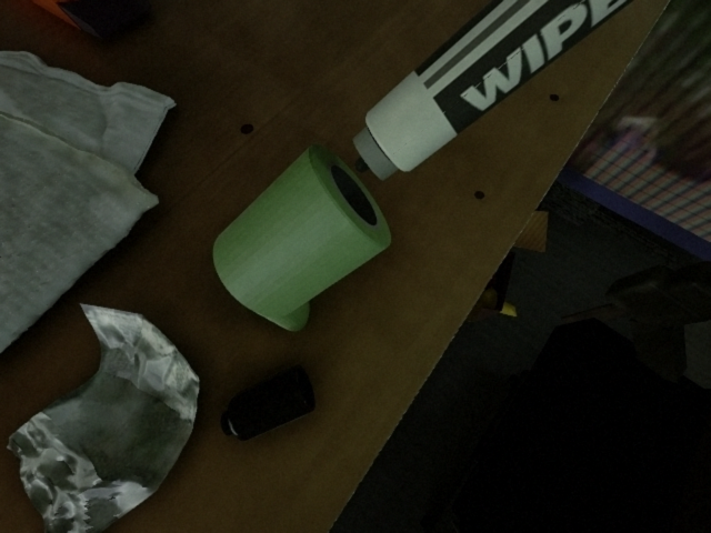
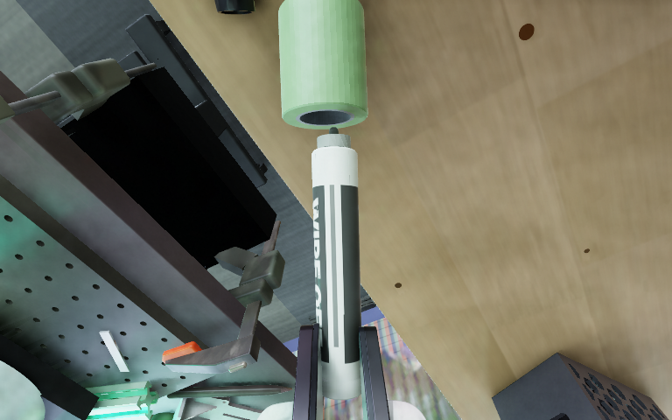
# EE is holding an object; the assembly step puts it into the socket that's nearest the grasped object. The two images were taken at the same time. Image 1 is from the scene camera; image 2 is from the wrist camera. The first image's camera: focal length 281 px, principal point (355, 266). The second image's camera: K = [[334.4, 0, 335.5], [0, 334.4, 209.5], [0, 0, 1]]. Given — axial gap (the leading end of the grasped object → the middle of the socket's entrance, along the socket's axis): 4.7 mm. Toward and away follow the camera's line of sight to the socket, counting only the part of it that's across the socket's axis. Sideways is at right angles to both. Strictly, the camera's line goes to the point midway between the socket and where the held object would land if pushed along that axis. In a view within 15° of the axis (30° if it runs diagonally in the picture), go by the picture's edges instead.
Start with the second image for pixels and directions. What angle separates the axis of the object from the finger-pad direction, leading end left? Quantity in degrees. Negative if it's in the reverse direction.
-0.7

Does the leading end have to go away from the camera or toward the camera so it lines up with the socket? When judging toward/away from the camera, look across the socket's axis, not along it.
away

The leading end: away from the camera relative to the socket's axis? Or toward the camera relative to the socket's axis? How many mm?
toward, 4.0 mm

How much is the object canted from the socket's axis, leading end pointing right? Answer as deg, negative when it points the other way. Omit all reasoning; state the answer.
0.8
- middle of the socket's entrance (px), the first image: (355, 195)
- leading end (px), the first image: (356, 170)
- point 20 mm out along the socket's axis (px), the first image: (415, 146)
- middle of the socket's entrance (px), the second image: (325, 118)
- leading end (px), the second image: (333, 126)
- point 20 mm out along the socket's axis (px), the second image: (327, 167)
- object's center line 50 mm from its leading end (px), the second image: (336, 255)
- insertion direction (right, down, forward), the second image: [-0.04, -1.00, 0.02]
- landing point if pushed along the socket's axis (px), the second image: (333, 114)
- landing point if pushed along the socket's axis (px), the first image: (342, 181)
